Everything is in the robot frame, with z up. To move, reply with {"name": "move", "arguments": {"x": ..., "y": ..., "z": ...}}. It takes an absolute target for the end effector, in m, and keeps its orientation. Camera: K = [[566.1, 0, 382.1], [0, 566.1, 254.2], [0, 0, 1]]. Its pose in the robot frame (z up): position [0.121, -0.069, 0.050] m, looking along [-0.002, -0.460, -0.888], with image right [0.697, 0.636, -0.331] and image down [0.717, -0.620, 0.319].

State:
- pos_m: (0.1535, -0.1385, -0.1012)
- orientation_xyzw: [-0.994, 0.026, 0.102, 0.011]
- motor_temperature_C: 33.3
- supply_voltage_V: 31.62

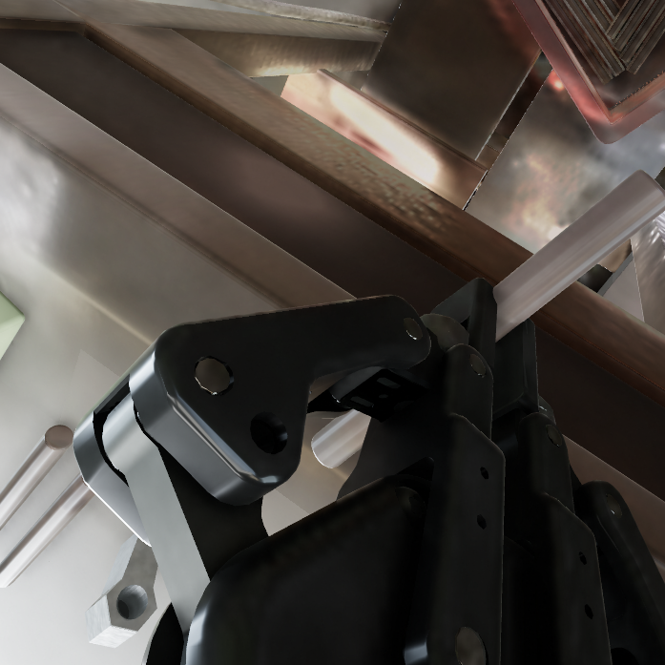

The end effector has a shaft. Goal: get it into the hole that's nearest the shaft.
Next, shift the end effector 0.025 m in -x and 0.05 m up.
{"name": "move", "arguments": {"x": 0.1285, "y": -0.1385, "z": -0.0512}}
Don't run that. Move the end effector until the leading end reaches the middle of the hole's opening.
{"name": "move", "arguments": {"x": 0.1516, "y": -0.2647, "z": -0.0934}}
